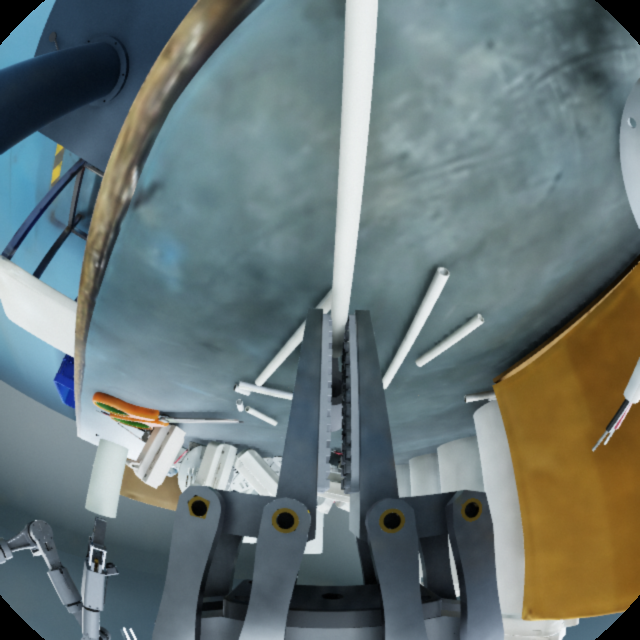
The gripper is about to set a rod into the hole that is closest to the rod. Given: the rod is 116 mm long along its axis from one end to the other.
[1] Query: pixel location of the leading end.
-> [335, 351]

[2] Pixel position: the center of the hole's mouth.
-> [332, 387]

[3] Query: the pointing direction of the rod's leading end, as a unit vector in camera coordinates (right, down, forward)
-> [-0.01, 0.62, 0.78]

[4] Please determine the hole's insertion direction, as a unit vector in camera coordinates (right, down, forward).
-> [0.01, 0.62, 0.79]

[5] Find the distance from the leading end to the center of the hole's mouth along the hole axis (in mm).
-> 24

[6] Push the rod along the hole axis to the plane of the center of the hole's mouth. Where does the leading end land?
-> [333, 380]

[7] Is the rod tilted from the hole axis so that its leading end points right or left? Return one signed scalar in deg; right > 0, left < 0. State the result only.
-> -1.3

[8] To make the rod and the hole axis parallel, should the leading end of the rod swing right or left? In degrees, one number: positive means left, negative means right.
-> -1.3

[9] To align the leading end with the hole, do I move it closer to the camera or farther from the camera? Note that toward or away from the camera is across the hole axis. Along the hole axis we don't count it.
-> closer

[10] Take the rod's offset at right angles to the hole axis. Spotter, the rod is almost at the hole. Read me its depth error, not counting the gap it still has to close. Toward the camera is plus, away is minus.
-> -4 mm
